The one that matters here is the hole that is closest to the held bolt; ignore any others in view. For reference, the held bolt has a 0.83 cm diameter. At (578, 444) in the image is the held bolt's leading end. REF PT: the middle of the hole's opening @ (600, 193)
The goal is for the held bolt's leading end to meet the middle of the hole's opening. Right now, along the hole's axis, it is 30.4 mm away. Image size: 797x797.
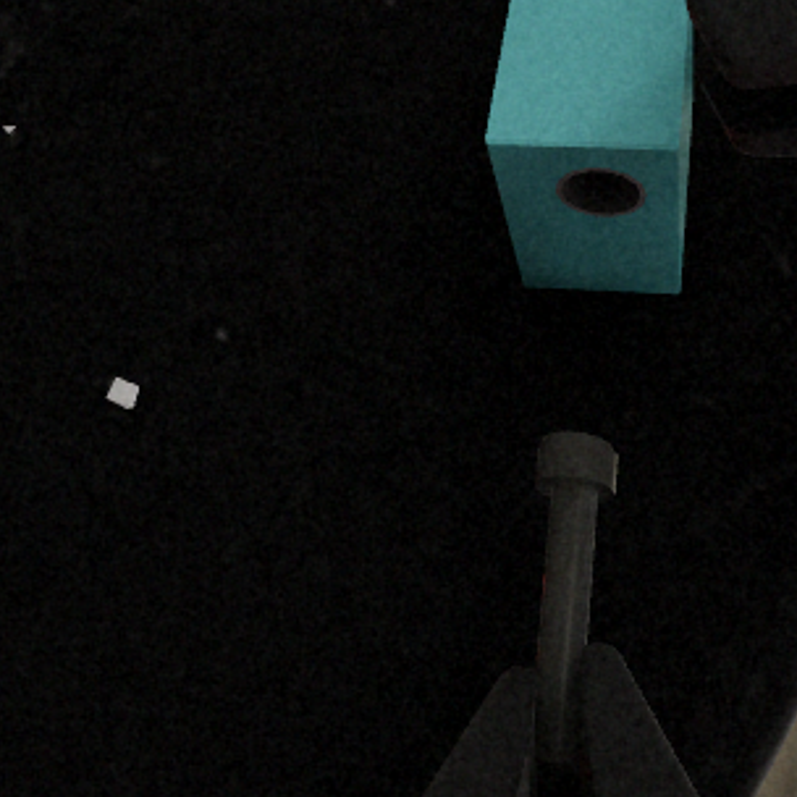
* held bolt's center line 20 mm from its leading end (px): (560, 633)
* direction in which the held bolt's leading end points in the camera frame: [0.07, -0.91, 0.41]
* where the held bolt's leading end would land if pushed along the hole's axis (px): (604, 194)
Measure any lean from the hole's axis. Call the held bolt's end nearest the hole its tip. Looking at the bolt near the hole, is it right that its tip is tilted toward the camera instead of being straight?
No
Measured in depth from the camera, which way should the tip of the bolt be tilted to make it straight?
Toward the camera
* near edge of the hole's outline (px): (603, 171)
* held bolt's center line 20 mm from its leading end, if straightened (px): (560, 635)
